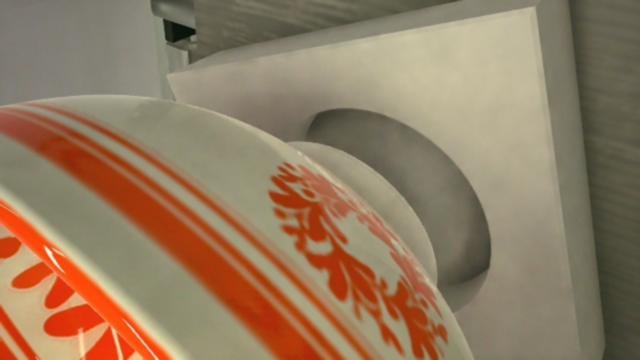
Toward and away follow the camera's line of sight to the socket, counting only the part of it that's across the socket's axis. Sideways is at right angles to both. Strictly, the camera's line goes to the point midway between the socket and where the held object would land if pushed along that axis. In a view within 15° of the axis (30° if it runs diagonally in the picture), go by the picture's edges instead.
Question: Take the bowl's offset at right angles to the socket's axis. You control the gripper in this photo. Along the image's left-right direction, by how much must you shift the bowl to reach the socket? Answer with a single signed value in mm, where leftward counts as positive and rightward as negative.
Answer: -3.0 mm
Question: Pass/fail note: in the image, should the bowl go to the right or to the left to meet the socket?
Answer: To the right
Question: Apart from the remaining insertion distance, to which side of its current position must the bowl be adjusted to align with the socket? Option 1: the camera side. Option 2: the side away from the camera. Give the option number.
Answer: 1
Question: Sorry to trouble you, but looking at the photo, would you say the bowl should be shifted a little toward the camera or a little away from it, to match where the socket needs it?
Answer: toward
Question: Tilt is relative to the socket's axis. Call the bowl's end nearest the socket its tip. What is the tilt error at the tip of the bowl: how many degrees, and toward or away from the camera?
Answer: 6.2° toward the camera
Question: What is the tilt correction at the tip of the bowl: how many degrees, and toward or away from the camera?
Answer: 6.2° away from the camera
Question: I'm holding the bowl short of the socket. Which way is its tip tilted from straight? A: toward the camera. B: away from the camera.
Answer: A
